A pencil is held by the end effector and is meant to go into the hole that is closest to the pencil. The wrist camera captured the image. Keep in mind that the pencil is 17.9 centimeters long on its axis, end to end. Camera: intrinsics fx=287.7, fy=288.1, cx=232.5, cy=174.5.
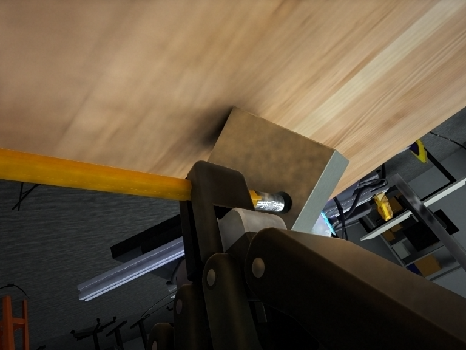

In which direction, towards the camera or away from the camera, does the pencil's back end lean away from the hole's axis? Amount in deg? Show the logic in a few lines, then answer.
If it were straight, the pencil would be seen about 26° from end-on
It's seen about 45° from end-on
Its back end leans 45 - 26 = 19° away from the camera, so its leading end points towards the camera
So: away, 19 deg
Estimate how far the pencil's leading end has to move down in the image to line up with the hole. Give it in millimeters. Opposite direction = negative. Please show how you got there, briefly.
Leading end at (278, 203), hole at (281, 202)
Gap along the axis ≈ 3.5 mm
Pushed straight in, it lands at (281, 204)
Its miss has a component of 1.3 px down in the image
Scale that way ≈ 2.21 px/mm
Offset = 1.3 / 2.21 = 0.6 mm
So: -0.6
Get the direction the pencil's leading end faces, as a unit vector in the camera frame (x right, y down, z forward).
[0.80, 0.16, 0.58]
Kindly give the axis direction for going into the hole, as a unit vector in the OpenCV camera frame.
[0.56, 0.16, 0.81]
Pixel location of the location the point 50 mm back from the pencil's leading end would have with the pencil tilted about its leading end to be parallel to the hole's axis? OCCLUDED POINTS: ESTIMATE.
(206, 190)
